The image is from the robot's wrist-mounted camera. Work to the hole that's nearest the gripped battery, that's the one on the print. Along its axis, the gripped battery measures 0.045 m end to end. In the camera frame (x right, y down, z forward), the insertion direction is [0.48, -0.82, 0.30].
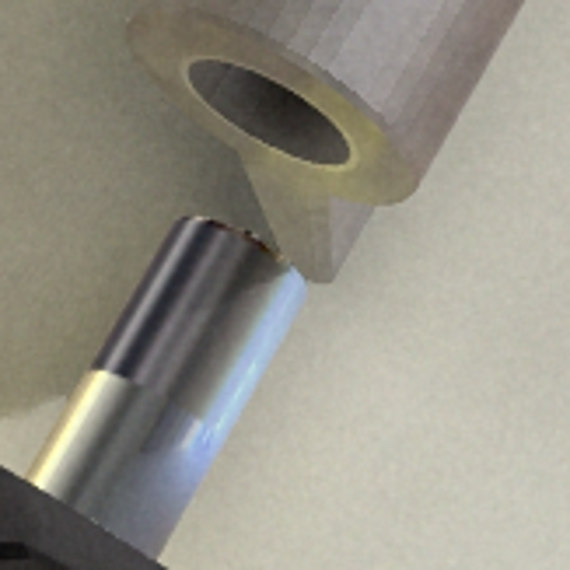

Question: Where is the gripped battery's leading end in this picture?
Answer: (249, 239)
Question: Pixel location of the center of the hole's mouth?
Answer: (267, 112)
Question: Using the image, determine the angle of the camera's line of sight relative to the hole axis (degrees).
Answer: 72
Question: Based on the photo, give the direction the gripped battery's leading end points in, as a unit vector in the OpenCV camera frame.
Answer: [0.47, -0.83, 0.31]
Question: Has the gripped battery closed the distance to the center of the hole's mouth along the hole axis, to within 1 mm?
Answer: No
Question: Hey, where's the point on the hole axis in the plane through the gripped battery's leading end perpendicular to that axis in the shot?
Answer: (224, 183)
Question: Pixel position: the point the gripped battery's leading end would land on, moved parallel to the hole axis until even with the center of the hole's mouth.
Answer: (290, 171)
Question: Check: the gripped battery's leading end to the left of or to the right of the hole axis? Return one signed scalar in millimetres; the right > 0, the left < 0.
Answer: 3.2
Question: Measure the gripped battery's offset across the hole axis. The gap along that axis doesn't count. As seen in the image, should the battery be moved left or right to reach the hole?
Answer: Left
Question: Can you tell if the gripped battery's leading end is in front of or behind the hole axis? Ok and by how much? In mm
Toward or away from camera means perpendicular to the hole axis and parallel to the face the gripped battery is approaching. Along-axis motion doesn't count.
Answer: 8.2 mm behind
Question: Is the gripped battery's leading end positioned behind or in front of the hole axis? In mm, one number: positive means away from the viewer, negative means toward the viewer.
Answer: 8.2
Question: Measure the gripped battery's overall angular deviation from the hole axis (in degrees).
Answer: 1
